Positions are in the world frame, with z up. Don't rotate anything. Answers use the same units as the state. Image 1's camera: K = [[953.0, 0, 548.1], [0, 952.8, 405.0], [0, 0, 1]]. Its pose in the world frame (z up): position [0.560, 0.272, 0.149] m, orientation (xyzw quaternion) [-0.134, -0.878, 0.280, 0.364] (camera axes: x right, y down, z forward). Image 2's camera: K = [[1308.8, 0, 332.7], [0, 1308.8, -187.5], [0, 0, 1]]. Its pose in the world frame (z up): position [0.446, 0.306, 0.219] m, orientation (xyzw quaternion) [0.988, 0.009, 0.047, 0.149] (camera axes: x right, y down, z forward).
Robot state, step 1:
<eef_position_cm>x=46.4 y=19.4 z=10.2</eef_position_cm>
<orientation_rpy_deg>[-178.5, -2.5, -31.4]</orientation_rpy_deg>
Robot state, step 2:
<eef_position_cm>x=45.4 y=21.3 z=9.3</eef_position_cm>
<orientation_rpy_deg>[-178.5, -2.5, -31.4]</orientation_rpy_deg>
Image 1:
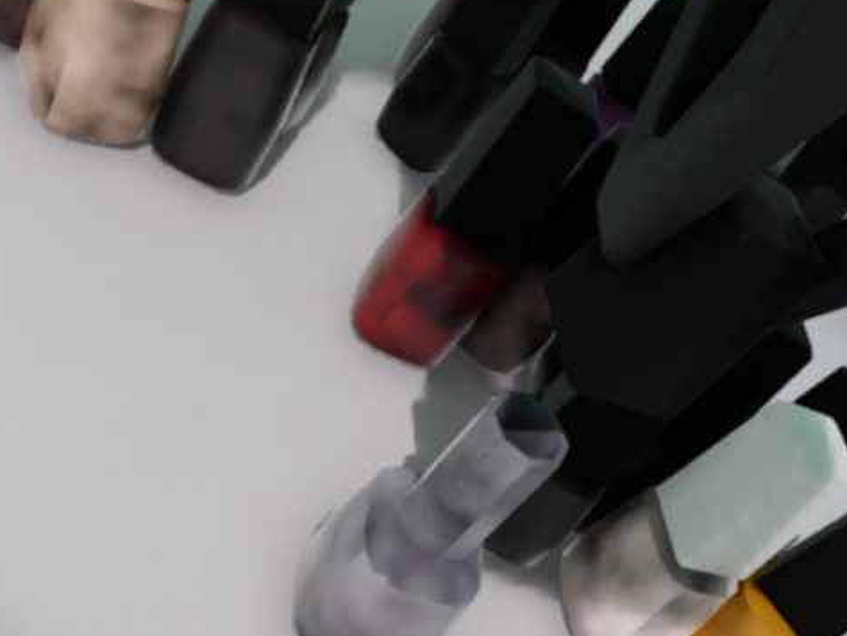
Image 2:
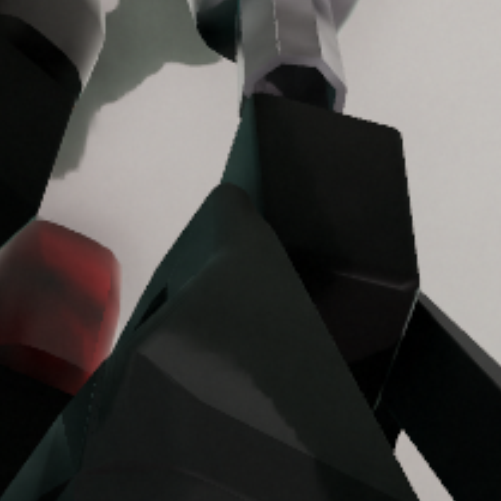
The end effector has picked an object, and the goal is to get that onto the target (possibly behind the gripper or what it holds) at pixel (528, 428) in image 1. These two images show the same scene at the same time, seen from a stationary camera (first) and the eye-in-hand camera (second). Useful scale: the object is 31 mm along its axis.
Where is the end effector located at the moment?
x=45.4 y=21.3 z=9.3
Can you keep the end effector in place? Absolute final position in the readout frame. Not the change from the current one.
x=45.4 y=21.3 z=9.3
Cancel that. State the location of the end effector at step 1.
x=46.4 y=19.4 z=10.2
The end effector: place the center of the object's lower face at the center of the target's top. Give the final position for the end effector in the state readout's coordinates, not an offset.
x=45.4 y=21.2 z=7.3
